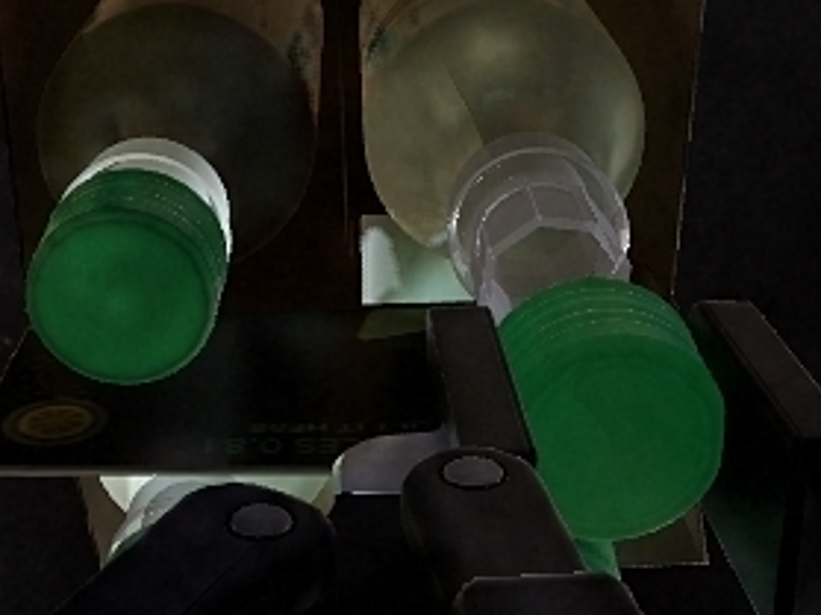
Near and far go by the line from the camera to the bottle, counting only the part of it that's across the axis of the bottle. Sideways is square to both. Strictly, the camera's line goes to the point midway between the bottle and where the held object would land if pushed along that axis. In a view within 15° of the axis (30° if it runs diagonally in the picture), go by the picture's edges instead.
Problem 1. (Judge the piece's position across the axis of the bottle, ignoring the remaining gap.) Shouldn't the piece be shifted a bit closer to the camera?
Yes
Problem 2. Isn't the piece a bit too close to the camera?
No
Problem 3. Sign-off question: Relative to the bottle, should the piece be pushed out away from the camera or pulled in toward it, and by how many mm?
In toward the camera, 2.1 mm
